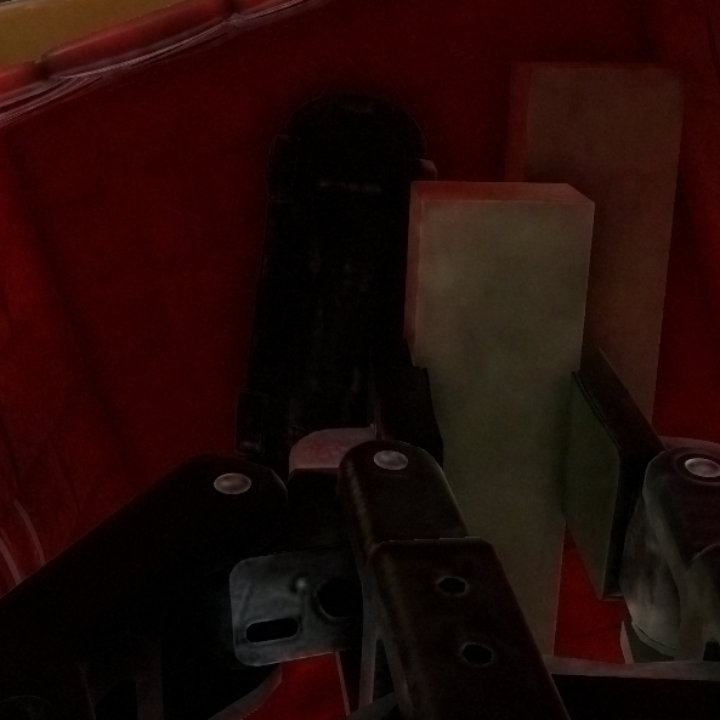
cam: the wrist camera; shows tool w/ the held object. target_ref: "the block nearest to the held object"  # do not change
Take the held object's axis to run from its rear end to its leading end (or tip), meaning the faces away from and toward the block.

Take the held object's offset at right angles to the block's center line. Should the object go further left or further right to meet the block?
right
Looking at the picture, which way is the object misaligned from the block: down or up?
Down
